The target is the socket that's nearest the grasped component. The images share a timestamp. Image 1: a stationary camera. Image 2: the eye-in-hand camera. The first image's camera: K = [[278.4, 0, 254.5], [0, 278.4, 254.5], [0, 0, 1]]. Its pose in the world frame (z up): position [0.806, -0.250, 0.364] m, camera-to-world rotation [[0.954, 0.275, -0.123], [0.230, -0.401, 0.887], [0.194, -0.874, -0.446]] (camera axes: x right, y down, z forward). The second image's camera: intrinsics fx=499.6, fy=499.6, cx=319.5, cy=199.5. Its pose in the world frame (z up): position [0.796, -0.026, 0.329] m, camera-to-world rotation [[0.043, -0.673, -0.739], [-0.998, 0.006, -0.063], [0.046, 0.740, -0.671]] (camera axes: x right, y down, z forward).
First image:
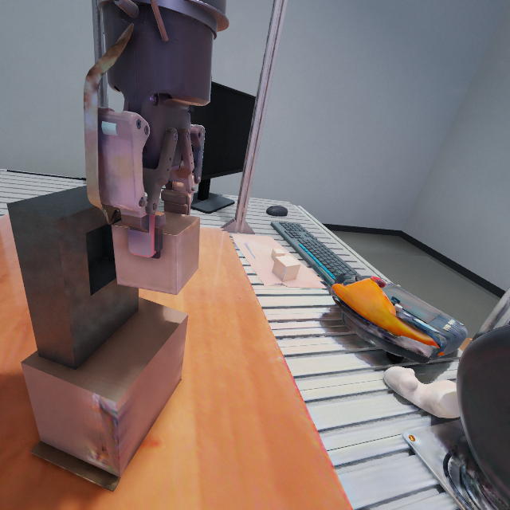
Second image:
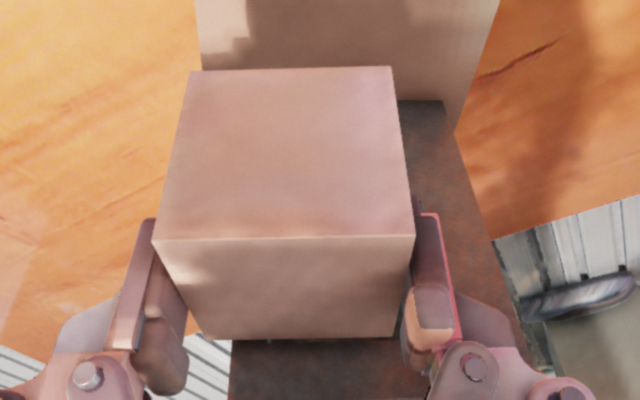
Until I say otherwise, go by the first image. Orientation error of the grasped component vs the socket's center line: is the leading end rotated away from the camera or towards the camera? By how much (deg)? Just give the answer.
towards, 1 degree
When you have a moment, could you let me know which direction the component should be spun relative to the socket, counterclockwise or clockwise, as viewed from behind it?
Counterclockwise
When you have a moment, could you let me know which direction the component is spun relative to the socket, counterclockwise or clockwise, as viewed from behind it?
Clockwise
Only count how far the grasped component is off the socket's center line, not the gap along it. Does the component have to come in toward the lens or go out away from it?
in
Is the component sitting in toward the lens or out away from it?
out
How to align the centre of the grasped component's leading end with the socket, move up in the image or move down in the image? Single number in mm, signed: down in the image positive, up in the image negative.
12.3
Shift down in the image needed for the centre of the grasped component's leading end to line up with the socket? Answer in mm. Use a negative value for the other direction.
12.3
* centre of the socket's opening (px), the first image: (113, 252)
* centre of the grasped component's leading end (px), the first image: (132, 244)
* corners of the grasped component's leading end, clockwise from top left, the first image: (110, 224), (146, 208), (148, 259), (117, 284)
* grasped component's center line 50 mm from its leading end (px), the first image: (180, 252)
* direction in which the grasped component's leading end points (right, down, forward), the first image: [-0.98, -0.16, 0.10]
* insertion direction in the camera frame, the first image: [-0.95, -0.27, 0.12]
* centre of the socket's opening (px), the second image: (353, 263)
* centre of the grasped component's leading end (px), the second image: (300, 257)
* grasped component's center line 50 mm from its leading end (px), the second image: (289, 163)
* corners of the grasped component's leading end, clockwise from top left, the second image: (225, 193), (377, 189), (392, 337), (205, 341)
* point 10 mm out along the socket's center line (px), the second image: (355, 246)
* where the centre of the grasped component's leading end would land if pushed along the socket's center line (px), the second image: (300, 268)
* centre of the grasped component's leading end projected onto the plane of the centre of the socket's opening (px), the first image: (126, 242)
